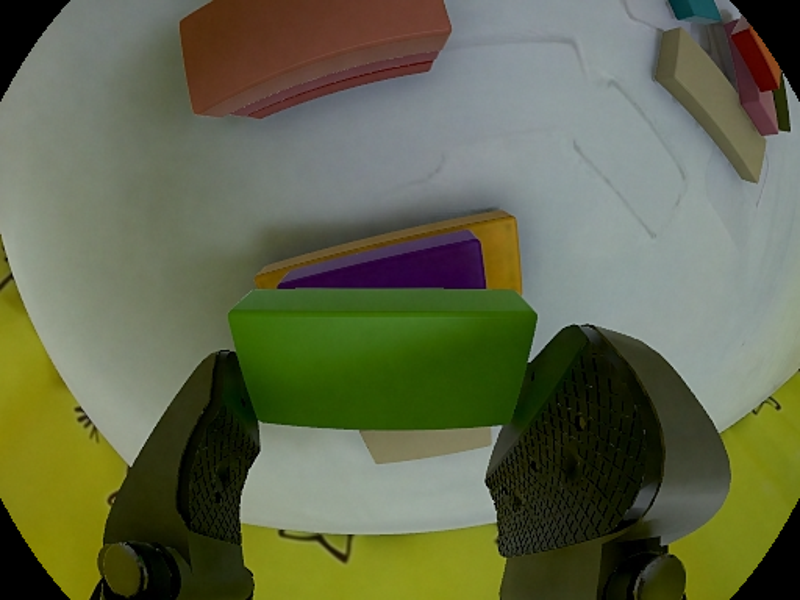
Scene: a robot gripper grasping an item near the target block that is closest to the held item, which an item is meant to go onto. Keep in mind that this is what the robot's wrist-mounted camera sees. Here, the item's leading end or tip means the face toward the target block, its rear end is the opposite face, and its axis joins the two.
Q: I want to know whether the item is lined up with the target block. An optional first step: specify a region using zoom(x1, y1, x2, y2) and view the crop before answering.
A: zoom(160, 120, 600, 560)
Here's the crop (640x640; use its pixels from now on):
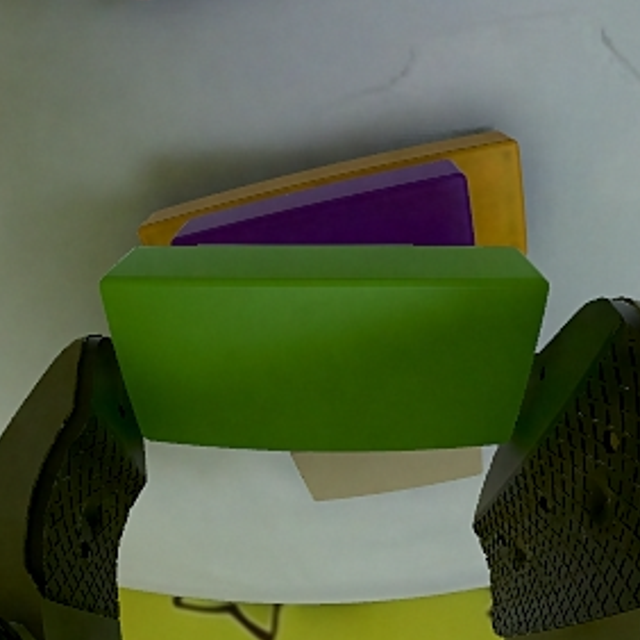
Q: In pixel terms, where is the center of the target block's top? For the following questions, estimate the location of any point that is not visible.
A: (328, 275)
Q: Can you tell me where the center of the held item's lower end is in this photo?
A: (324, 330)
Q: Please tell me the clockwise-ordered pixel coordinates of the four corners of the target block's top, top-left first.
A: (164, 240), (468, 170), (484, 307), (216, 358)
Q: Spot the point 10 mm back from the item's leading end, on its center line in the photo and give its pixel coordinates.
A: (321, 368)
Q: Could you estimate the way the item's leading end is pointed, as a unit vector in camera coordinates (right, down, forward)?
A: [-0.01, -0.39, 0.92]
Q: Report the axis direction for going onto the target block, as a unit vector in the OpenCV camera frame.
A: [-0.01, -0.44, 0.90]
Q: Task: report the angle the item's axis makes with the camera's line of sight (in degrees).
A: 32°
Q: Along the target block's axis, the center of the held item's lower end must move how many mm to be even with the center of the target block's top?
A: 19.5 mm
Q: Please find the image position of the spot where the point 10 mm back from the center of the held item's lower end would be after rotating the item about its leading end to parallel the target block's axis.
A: (321, 371)
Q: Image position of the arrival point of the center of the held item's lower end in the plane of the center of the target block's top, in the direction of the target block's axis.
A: (328, 273)
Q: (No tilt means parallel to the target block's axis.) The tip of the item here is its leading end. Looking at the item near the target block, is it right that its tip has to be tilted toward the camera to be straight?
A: Yes
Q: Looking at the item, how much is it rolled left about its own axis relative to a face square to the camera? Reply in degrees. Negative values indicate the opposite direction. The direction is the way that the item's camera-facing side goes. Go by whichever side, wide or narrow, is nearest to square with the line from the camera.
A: 4
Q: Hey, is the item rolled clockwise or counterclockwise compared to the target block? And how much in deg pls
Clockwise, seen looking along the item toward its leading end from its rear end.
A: clockwise, 13°
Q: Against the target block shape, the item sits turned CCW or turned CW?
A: CW
